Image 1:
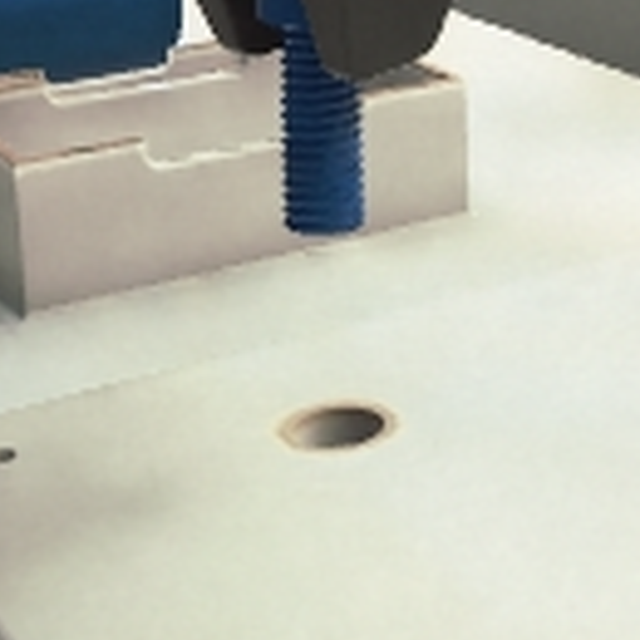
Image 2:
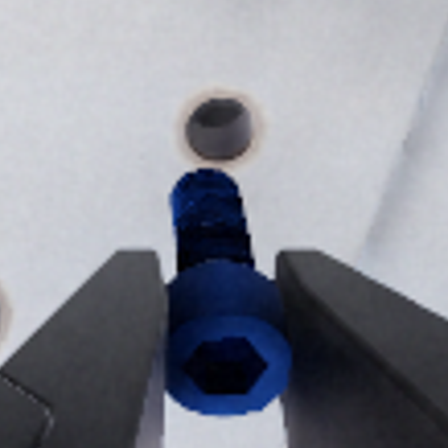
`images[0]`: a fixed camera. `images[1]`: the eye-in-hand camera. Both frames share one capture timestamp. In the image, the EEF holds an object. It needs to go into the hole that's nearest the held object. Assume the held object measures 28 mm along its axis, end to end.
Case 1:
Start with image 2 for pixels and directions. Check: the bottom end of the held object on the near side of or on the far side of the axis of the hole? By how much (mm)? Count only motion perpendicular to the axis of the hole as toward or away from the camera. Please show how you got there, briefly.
Image 2: leading end at (204, 195), hole at (220, 130)
Image 1: leading end at (324, 225), hole at (337, 426)
Let g be the gap along the axis, d the offset away from image 2's camera, and s the offset to the right in image 2
s ≈ -3.0 mm
In image 2 it looks 6.9 mm out along the axis: 0.46 g + 0.89 d + 0.02 s = 6.9
In image 1 it looks 18.5 mm out along the axis: 0.91 g + 0.32 d + 0.28 s = 18.5
Solving: g = 22.6 mm, d = -3.9 mm
So: near side, 3.9 mm
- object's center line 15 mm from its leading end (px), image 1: (323, 70)
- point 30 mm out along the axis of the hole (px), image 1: (324, 136)
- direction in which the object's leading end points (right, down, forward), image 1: [-0.01, 0.99, 0.17]
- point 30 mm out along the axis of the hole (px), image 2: (242, 258)
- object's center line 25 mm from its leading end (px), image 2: (223, 344)
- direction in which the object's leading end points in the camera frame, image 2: [0.02, -0.50, 0.87]
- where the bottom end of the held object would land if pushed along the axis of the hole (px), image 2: (193, 106)
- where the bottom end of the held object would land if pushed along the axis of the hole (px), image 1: (334, 449)
